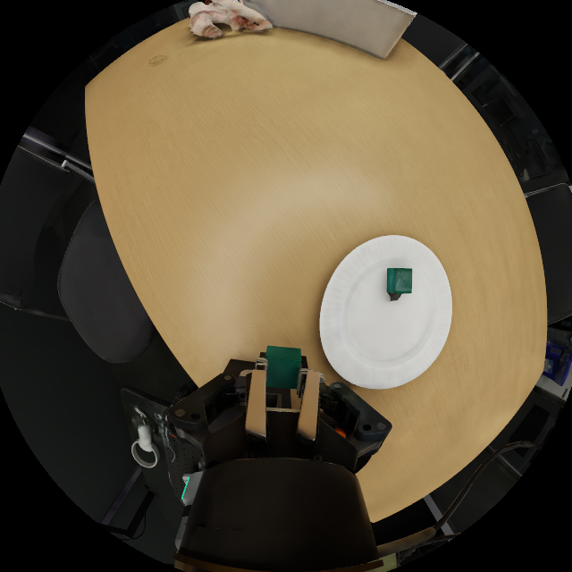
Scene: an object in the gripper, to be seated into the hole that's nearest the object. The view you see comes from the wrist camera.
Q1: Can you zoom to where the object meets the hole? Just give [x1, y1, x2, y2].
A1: [220, 300, 350, 430]
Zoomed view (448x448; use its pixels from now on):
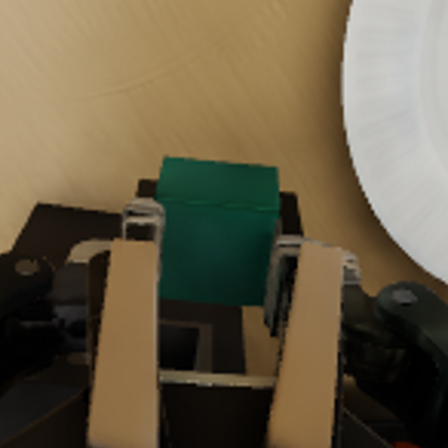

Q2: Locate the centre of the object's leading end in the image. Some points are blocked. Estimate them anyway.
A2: [208, 278]

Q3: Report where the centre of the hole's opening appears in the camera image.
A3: [143, 343]

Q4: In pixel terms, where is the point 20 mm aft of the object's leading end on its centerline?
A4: [214, 223]

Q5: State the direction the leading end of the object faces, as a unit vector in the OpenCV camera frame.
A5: [-0.09, 0.97, 0.24]

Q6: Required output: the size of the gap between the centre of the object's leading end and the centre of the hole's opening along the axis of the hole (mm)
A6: 24.0

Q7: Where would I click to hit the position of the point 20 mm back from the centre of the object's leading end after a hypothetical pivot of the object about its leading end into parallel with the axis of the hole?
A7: [216, 217]

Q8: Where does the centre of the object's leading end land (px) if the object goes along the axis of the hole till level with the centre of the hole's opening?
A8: [200, 344]

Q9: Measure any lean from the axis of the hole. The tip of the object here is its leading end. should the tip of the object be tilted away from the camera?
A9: no

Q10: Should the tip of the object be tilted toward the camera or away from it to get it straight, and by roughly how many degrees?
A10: Toward the camera, 10°

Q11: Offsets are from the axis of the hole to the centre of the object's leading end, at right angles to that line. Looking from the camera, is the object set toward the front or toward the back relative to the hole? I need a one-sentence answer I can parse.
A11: It is set toward the back.

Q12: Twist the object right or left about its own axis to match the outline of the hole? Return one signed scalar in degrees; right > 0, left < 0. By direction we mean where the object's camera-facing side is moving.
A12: +2

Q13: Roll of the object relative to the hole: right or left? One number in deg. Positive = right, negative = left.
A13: -2

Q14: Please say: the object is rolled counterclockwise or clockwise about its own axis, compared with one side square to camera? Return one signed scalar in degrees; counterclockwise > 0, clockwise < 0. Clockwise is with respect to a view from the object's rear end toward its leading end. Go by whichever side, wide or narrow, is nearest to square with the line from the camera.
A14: 0

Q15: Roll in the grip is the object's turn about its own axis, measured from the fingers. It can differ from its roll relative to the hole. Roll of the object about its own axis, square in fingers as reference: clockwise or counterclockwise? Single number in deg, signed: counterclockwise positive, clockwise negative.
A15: -2
